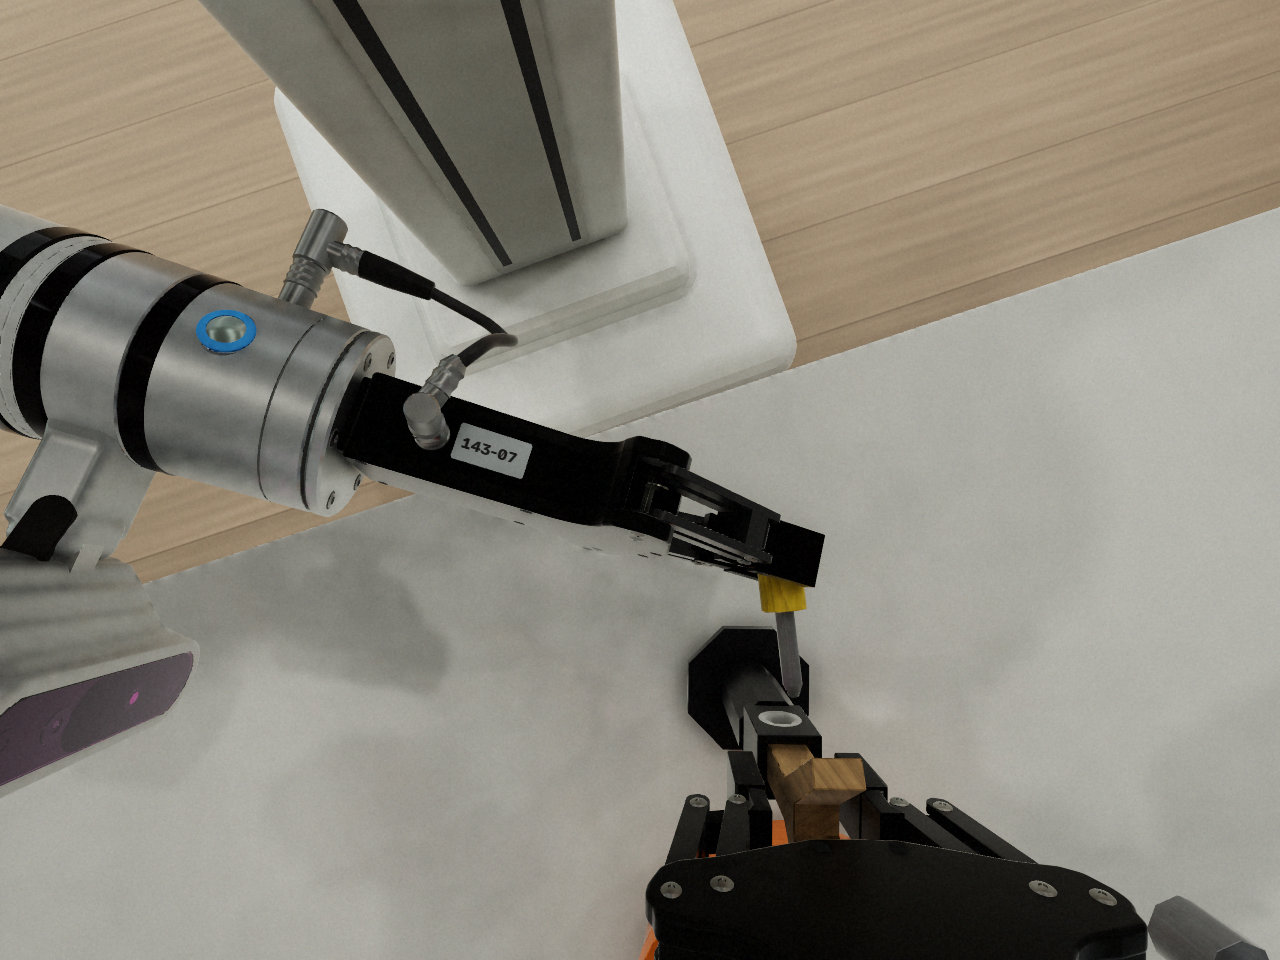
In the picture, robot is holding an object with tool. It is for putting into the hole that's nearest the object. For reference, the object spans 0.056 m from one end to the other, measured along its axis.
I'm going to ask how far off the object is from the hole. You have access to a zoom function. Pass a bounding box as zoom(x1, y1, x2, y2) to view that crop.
zoom(700, 630, 860, 790)
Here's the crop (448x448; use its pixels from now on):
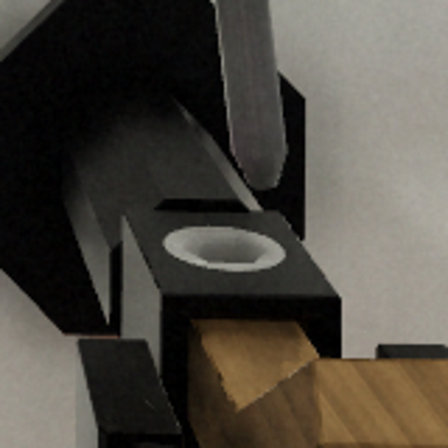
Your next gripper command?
Swing the object's back end 7 degrees right and 5 degrees closer to the camera, pivoting on its leading end. Shift the object 4.5 mm left. Then guide it straight in.
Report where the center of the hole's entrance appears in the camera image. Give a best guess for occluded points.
(223, 247)
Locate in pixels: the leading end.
(263, 187)
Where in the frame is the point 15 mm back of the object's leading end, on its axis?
(248, 57)
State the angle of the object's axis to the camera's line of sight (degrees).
77
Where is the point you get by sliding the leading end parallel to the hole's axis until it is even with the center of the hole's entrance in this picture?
(262, 252)
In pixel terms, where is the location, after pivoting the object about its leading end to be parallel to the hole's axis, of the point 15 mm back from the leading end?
(264, 59)
